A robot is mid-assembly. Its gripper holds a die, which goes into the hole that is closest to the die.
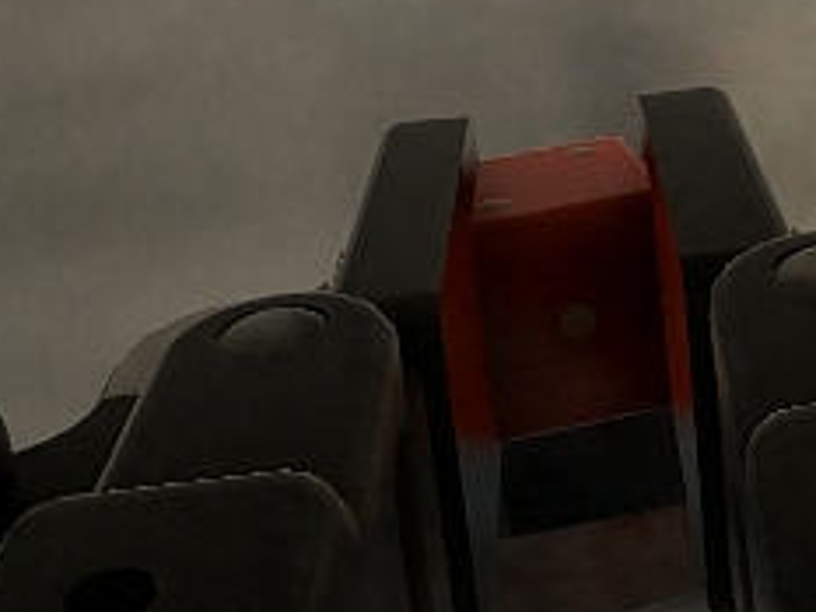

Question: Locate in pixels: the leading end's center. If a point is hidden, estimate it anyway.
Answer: (568, 384)
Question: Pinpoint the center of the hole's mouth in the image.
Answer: (590, 461)
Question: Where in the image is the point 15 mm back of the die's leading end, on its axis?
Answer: (542, 192)
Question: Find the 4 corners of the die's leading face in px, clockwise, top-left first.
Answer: (446, 366), (644, 324), (702, 405), (480, 454)
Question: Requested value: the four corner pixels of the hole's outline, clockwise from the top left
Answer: (485, 428), (703, 385), (712, 499), (462, 548)
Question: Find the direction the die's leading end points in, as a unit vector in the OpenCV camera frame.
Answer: [0.12, 0.97, 0.19]
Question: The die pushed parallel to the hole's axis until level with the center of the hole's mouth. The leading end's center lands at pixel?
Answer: (587, 462)
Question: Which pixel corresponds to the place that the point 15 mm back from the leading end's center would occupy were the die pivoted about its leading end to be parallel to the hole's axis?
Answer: (521, 196)
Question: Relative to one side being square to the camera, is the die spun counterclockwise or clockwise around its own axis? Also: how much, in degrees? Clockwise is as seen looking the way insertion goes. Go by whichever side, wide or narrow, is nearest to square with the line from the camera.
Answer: Counterclockwise, 9 degrees
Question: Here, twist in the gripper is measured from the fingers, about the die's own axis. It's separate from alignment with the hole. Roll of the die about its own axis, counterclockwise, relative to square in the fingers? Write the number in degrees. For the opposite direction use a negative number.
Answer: 12
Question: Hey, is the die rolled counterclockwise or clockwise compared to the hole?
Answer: Counterclockwise
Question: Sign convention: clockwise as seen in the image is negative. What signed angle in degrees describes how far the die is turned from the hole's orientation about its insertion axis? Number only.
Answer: 15
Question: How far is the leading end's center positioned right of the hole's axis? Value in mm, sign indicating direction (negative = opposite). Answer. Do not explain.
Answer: -0.2
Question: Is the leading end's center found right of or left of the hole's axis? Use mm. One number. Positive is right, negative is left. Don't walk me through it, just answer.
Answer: -0.2
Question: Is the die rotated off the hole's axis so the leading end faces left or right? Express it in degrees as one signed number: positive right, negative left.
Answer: -6
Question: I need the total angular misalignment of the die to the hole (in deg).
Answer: 6 degrees
